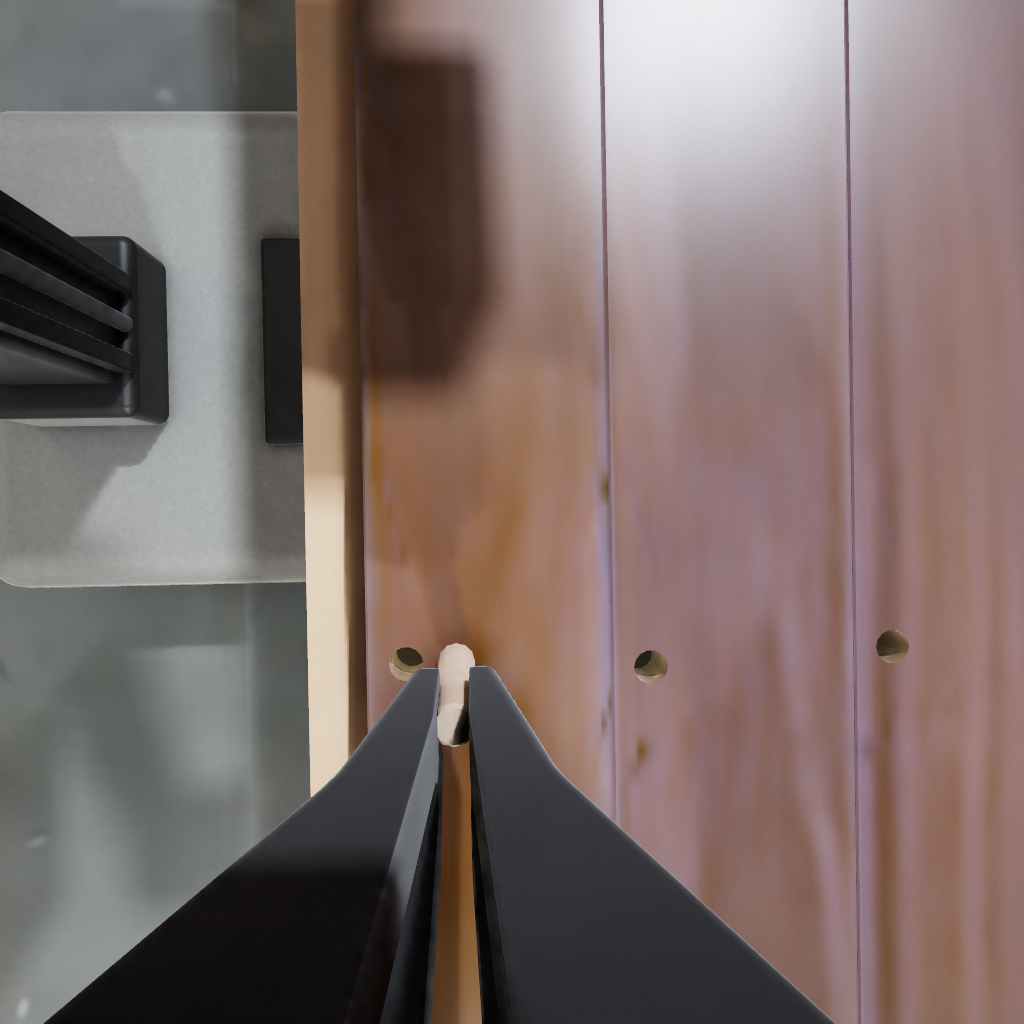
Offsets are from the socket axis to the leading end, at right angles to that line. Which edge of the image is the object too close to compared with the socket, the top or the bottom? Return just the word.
top
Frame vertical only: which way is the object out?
Toward the top
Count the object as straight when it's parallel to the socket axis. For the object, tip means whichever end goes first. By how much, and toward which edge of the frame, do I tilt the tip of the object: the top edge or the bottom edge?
5° toward the bottom edge
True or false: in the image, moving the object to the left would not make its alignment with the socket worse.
True
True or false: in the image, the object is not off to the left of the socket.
True
